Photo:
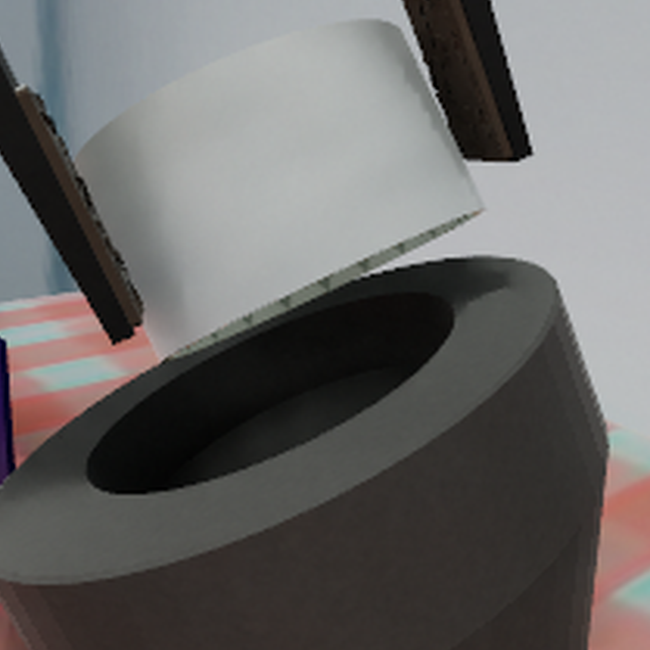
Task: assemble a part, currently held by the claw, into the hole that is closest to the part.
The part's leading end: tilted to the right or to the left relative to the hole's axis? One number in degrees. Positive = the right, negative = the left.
+2
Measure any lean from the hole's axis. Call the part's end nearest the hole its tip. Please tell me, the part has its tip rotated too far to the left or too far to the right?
Too far to the right.
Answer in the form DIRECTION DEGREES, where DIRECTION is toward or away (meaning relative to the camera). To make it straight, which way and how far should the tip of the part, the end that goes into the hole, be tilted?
away 15
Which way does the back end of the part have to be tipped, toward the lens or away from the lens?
Toward the lens
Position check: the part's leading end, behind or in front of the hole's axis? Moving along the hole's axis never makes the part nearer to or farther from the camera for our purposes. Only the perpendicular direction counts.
behind
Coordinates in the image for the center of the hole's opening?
[274, 378]
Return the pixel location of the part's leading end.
[328, 285]
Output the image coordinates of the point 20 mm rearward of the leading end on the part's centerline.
[290, 206]
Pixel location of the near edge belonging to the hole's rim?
[291, 449]
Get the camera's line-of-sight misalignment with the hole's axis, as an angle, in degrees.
73
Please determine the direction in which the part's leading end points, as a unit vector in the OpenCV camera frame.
[0.43, 0.90, -0.01]
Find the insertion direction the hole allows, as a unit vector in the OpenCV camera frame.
[0.35, 0.90, 0.25]
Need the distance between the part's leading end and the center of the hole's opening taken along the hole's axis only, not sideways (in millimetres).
12.0
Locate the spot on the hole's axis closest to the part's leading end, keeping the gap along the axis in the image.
[252, 329]
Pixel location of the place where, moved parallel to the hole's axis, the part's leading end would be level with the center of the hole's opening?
[347, 331]
